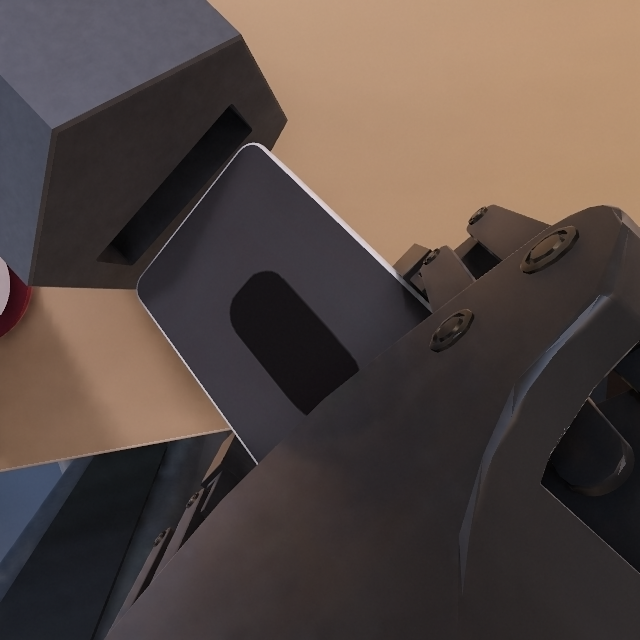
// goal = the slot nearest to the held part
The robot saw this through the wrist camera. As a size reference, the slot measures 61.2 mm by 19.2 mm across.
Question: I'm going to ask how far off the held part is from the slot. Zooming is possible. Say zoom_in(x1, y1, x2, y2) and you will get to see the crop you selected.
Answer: zoom_in(10, 0, 400, 390)
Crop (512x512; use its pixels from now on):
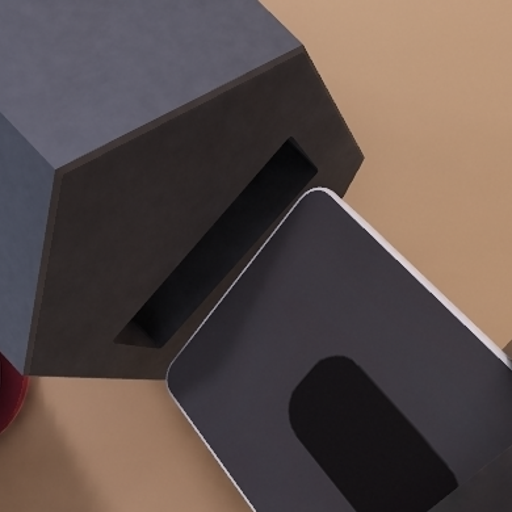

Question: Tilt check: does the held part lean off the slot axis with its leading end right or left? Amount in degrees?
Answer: right, 2.6°

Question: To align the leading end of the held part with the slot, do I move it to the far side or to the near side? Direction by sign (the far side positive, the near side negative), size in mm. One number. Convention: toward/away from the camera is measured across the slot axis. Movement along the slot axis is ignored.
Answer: -0.3

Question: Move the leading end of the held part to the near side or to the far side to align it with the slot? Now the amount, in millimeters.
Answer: near side, 0.3 mm

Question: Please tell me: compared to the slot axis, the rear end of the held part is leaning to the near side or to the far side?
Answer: near side

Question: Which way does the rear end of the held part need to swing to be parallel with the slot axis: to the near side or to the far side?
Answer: far side

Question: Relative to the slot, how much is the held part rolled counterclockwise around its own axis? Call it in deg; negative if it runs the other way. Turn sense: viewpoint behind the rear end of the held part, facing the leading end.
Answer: 4.8

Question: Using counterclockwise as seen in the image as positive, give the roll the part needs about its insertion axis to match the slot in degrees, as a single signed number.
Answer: -4.8

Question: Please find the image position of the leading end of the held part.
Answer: x=256, y=293

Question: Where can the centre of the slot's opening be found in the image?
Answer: x=219, y=253

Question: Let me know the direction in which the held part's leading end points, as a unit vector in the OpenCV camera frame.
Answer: [-0.63, -0.70, 0.33]

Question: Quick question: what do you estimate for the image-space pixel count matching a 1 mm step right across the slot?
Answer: 4.2

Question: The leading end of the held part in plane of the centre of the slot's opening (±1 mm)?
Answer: no

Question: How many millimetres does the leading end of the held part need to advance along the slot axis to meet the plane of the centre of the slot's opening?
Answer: 13.1 mm

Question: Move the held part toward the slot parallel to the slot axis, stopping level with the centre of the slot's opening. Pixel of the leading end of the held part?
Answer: x=218, y=254
